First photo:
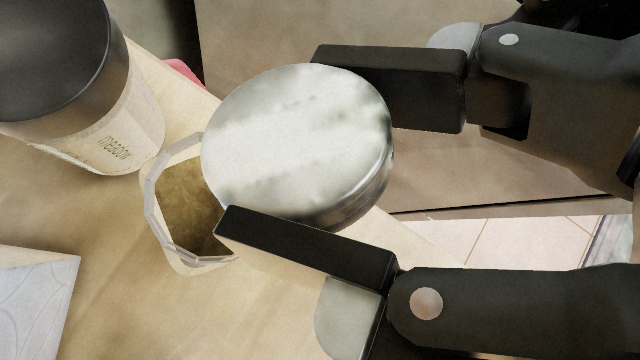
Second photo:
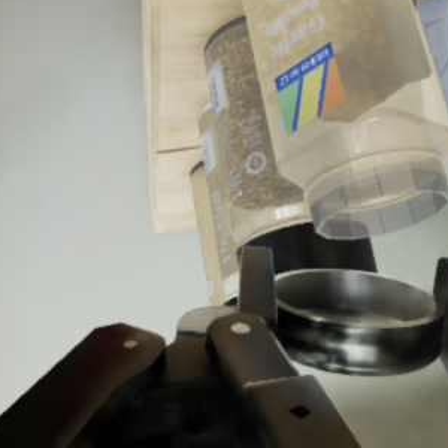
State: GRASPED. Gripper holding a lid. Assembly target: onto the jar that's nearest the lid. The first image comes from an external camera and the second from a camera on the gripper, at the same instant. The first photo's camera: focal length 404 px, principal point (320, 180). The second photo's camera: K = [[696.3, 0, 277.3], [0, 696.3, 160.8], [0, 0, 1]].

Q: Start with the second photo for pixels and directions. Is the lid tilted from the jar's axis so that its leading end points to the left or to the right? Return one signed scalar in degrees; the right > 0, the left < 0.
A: 19

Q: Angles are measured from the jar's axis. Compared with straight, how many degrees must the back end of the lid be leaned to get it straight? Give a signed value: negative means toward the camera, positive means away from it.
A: -28°

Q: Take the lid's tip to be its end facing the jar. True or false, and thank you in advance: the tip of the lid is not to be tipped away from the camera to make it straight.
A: False

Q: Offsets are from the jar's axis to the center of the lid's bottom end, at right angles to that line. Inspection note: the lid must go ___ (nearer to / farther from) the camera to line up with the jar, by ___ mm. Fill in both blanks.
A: Farther from, 19 mm

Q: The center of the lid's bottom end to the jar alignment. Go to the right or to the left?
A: right
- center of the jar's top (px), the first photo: (214, 195)
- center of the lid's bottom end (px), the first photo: (302, 158)
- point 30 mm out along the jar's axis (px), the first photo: (211, 184)
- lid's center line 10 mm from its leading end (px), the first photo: (293, 133)
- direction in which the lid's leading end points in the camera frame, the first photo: [0.16, 0.51, 0.84]
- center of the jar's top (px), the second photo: (383, 216)
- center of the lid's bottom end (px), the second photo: (353, 294)
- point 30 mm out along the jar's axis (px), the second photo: (411, 325)
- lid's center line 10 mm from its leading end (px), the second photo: (349, 334)
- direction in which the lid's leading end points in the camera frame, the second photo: [0.08, -0.99, -0.12]
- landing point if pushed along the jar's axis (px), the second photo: (333, 207)
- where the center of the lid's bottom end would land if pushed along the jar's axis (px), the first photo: (288, 171)

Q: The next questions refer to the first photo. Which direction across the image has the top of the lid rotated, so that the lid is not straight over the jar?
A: Left

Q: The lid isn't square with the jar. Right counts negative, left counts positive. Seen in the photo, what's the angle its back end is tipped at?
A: 21°

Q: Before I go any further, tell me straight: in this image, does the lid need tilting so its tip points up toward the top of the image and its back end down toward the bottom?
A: Yes
